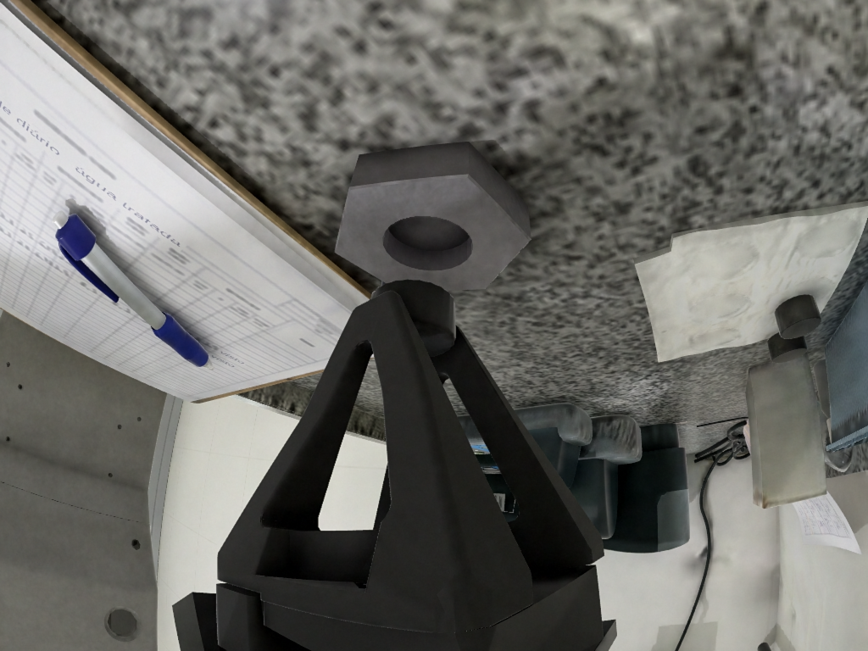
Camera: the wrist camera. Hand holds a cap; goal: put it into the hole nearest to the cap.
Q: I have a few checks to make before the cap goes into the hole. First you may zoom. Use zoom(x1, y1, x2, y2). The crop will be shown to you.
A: zoom(340, 170, 550, 380)
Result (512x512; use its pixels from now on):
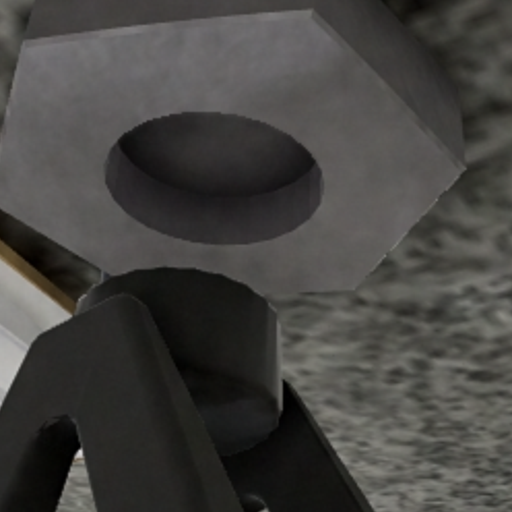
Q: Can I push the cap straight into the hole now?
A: No. Swing the cap's back end 3° to the left and 3° away from the viewer, pivoting on its leading end. Shift the cap 2.8 mm to the right and 8.0 mm toward the viewer. Then slide it straight in.
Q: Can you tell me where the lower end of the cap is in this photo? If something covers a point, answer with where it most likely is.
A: (176, 322)
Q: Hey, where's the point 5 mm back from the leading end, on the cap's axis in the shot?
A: (175, 358)
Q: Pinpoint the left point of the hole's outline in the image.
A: (103, 173)
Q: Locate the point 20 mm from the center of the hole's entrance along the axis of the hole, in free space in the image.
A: (200, 327)
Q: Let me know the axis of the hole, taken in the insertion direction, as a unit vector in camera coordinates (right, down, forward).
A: [0.07, -0.90, 0.44]
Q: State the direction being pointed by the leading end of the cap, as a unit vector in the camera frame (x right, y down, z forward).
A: [0.02, -0.87, 0.48]
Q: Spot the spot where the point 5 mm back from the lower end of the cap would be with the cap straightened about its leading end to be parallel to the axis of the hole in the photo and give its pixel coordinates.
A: (173, 359)
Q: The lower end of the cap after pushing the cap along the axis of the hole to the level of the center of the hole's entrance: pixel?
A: (187, 219)
